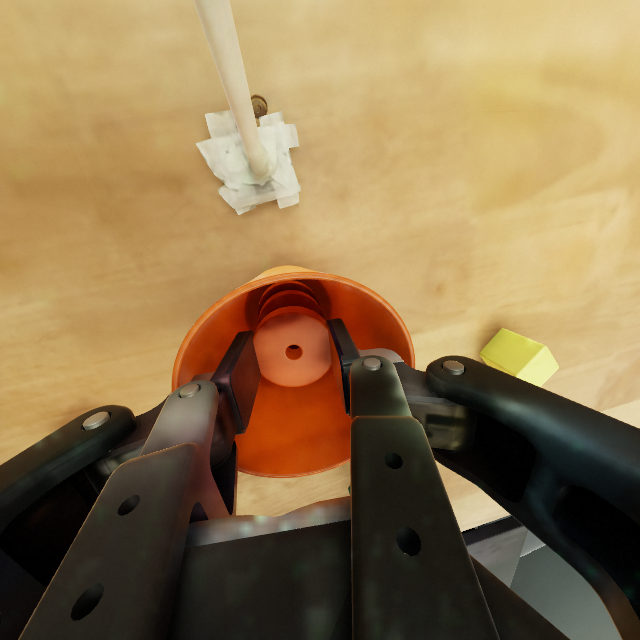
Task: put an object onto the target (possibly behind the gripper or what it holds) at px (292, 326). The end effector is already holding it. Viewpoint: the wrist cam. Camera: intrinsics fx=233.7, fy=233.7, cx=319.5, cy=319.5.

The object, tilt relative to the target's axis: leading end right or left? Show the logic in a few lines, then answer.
Leading end at (294, 342)
10 mm back along its center line: (293, 352)
If it were straight, that would be at (295, 352)
The difference has a component of 2.3 px left
At about 2.31 px/mm, that's 2.3 / 2.31 = 1.0 mm
Its back end leans asin(1.0 / 10) = 6° that way, so its leading end points right
Answer: right
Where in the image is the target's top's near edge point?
(286, 294)
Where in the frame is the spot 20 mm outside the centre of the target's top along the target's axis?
(295, 342)
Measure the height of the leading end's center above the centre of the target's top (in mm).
20.4 mm
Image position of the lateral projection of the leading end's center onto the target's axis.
(295, 342)
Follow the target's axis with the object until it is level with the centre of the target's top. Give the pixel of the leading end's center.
(291, 326)
